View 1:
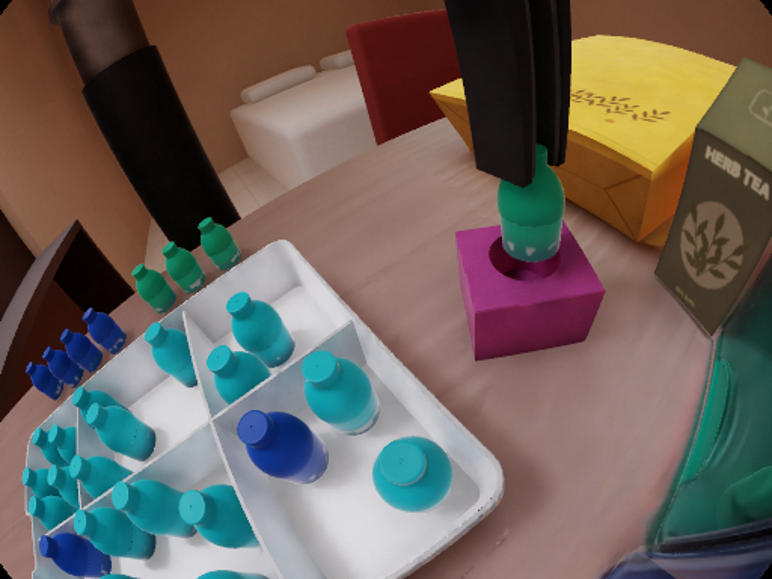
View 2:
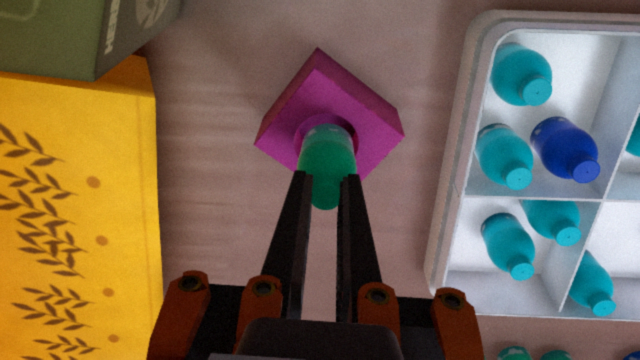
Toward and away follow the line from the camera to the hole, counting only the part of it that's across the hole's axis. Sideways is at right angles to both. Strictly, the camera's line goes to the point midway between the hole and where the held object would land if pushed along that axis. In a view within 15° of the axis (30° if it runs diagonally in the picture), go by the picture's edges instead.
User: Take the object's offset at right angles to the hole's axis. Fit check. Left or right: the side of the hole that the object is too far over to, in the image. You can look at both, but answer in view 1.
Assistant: Right

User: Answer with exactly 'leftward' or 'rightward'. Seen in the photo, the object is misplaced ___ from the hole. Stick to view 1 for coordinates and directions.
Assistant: rightward

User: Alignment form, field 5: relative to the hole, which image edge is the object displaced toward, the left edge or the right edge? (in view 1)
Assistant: Right edge

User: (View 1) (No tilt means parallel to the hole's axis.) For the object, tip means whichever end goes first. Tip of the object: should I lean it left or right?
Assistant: Left.

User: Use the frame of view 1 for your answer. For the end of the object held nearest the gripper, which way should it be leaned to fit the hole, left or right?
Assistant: right

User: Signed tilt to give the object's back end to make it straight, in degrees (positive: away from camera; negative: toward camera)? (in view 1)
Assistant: -2°

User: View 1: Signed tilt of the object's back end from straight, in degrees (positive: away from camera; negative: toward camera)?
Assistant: +2°

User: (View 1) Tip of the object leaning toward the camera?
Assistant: Yes

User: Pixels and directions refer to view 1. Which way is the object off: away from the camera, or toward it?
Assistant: toward
